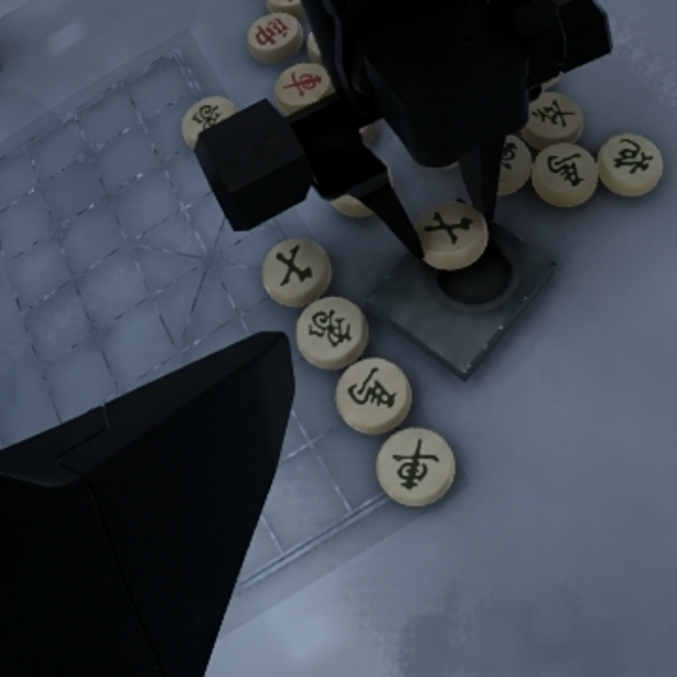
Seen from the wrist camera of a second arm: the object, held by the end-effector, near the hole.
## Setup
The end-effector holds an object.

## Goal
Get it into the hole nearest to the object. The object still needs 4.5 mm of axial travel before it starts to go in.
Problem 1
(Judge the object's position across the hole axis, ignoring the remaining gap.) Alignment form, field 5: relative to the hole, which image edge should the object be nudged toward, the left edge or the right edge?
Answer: Right edge
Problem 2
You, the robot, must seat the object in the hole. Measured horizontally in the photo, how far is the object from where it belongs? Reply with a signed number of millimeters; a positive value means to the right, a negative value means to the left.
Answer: -9.3 mm
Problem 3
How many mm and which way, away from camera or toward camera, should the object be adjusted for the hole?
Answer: 13.5 mm toward the camera.
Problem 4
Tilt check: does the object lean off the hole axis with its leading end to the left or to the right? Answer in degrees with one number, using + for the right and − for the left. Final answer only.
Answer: 5.0
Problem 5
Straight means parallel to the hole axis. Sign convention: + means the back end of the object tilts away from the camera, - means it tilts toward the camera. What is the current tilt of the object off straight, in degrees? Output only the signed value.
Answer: +12.2
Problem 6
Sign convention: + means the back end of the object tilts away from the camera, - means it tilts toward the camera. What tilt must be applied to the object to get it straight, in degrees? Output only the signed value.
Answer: -12.2
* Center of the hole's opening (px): [474, 269]
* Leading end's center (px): [453, 243]
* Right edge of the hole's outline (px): [512, 266]
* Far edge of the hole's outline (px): [470, 236]
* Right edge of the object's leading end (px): [487, 238]
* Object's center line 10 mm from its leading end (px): [450, 230]
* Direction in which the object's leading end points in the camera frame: [0.11, 0.53, 0.84]
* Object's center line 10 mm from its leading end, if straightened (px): [452, 234]
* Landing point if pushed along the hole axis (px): [453, 247]
